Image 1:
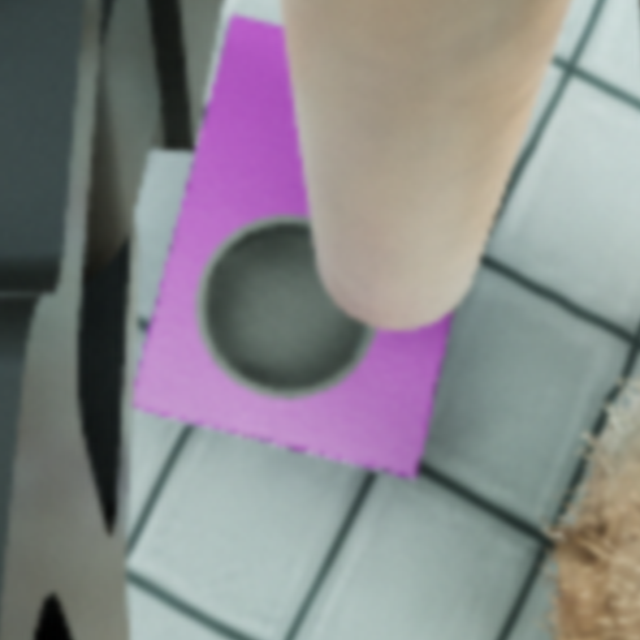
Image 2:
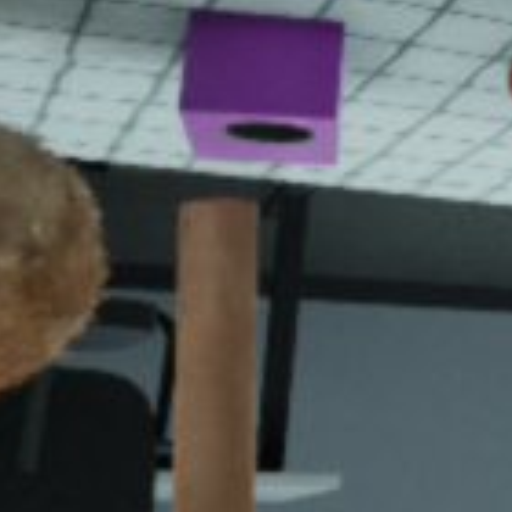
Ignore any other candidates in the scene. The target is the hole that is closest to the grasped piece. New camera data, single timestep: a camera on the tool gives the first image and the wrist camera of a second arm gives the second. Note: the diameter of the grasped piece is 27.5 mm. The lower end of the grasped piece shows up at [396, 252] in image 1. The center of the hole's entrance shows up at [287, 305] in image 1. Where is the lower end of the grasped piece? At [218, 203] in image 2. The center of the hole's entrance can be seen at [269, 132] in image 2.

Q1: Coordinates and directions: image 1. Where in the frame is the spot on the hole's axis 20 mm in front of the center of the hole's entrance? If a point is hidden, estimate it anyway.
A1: [289, 295]

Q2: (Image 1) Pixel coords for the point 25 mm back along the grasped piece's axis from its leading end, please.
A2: [399, 220]

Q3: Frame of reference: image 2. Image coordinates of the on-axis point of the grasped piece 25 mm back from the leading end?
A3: [217, 271]

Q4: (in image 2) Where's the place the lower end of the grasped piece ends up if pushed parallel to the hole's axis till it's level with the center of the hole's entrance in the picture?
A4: [226, 136]

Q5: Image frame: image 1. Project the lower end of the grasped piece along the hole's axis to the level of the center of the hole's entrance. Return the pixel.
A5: [384, 269]

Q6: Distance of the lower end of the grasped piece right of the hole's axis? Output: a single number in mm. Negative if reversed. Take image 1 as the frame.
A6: 18

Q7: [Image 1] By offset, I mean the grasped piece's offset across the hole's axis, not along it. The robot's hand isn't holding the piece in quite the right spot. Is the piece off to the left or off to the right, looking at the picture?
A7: It's off to the right.

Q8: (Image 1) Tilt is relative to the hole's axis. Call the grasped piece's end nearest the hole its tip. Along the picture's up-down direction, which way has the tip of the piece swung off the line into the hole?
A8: Downward

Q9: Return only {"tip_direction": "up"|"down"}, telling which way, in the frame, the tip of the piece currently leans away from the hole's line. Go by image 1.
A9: {"tip_direction": "down"}

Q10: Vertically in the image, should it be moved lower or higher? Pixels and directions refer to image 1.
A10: Lower

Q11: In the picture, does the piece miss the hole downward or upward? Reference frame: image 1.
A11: It misses upward in the picture.

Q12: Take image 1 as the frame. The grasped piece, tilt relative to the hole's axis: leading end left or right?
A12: Right

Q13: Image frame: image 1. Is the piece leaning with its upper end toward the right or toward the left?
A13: Its upper end is leaning toward the left.
